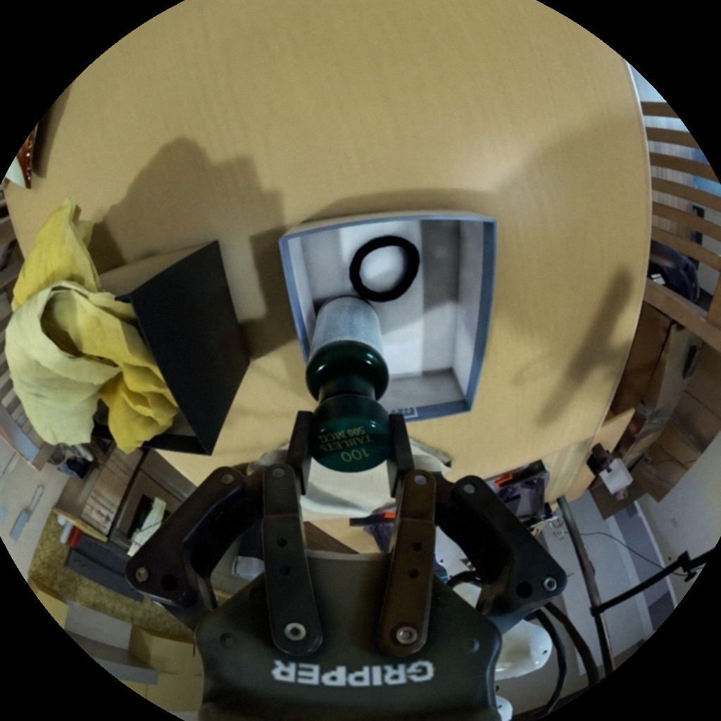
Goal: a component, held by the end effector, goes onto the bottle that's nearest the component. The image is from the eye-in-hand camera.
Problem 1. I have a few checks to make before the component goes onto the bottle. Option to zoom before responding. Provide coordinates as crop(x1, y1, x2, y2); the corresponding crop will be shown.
crop(280, 350, 410, 480)
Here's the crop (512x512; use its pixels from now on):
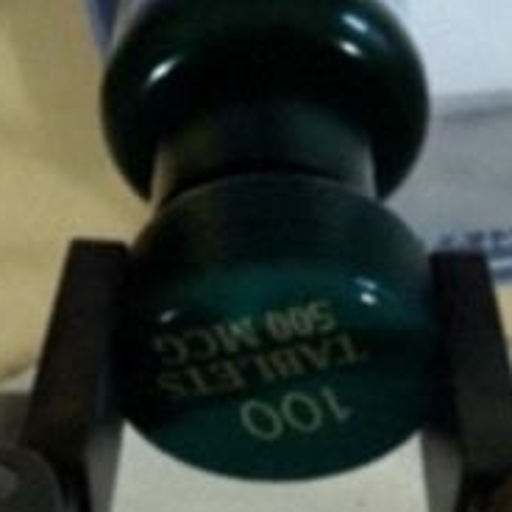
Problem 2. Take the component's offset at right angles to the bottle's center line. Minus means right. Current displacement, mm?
-1.7 mm
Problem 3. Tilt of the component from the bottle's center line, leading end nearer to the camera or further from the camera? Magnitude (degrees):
Further, 4 degrees
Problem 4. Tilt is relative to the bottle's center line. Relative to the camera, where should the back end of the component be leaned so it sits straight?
Away from the camera
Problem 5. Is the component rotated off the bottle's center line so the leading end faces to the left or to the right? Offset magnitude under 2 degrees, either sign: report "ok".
ok
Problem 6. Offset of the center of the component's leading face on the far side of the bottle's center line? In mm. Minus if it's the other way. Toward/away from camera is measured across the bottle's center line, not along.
-0.4
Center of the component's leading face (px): (276, 289)
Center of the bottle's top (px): (263, 245)
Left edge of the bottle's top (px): (147, 244)
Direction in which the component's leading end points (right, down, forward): [-0.03, -0.53, 0.85]
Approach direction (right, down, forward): [-0.03, -0.58, 0.81]
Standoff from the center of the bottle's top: 8.2 mm
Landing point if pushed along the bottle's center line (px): (276, 243)
